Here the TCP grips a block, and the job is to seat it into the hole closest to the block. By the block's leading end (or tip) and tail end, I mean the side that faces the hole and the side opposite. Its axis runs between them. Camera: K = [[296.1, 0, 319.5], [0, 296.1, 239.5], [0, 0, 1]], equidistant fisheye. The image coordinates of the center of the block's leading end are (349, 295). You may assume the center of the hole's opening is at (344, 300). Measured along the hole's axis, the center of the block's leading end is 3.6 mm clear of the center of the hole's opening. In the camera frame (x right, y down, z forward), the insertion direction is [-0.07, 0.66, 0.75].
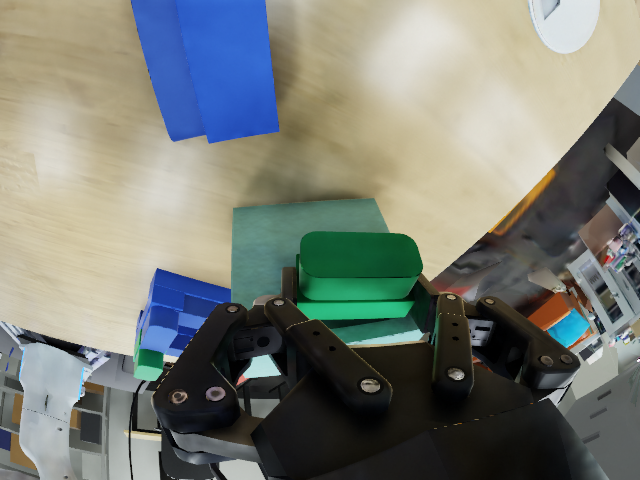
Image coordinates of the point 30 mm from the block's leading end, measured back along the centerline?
(359, 265)
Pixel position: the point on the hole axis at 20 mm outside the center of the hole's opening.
(349, 281)
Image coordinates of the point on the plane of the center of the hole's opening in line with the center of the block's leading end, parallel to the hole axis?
(348, 298)
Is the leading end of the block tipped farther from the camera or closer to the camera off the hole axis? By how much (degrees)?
Farther, 1°
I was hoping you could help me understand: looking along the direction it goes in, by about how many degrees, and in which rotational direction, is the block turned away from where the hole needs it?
8° clockwise
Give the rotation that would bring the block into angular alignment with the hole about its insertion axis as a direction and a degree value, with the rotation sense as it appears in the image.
anticlockwise 8 deg
